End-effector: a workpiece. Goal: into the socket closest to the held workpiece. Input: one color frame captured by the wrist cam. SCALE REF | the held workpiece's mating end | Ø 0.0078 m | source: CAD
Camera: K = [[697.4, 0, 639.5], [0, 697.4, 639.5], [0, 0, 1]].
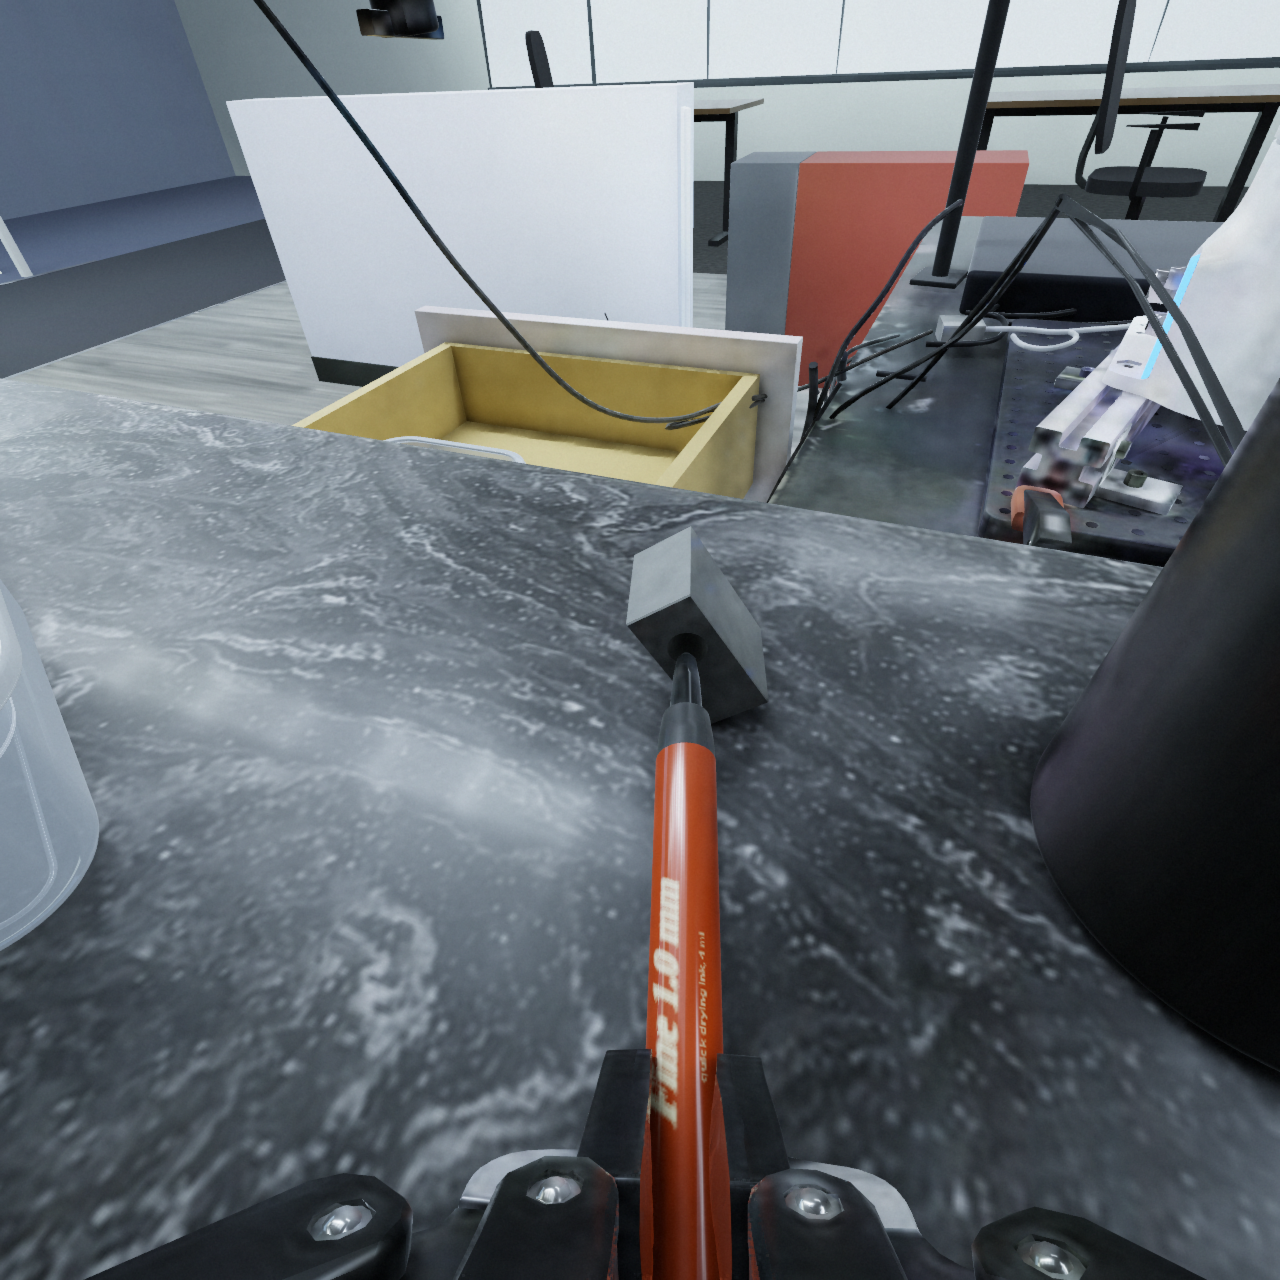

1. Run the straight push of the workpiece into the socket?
Yes. It's lined up and straight, so push it straight in.
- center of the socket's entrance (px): (687, 648)
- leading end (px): (686, 655)
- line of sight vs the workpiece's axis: 42°
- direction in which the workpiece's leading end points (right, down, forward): [0.05, -0.65, 0.76]
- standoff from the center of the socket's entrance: 2 mm
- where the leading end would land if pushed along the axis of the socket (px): (686, 650)
